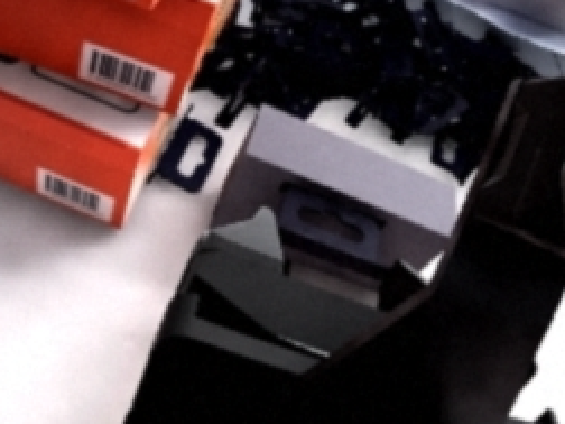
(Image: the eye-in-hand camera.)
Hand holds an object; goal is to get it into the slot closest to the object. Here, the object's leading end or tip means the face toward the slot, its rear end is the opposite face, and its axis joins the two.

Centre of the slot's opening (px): (333, 206)
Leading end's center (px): (333, 204)
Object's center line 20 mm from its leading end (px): (327, 244)
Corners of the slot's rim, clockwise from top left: (284, 180), (387, 222), (379, 231), (277, 190)
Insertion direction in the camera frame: [0.13, -0.76, 0.63]
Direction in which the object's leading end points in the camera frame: [0.13, -0.75, 0.64]
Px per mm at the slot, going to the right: 2.5
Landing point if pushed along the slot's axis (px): (334, 202)
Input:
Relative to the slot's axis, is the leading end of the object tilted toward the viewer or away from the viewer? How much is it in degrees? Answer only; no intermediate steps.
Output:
Away, 0.7 degrees
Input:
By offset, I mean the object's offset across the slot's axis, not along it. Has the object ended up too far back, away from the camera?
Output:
No
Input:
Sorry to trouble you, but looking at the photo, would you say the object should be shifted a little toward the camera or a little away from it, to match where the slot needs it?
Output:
away
